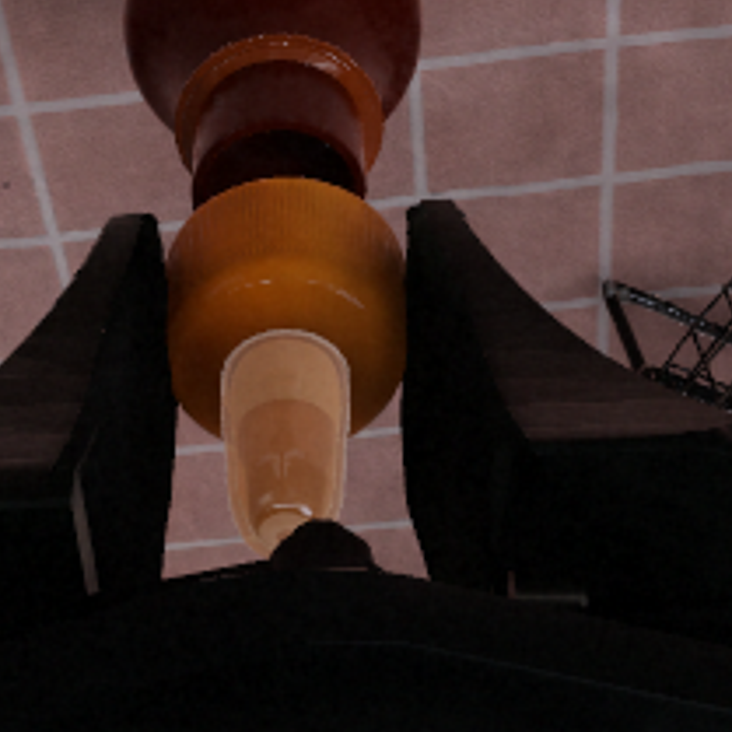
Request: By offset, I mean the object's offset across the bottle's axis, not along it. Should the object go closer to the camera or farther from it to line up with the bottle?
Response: Closer
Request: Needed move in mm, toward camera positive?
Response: 2.8 mm
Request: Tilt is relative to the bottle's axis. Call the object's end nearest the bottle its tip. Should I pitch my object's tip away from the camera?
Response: No.
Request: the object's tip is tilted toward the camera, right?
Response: no
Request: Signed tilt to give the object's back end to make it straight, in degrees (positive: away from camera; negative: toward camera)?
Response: +3°
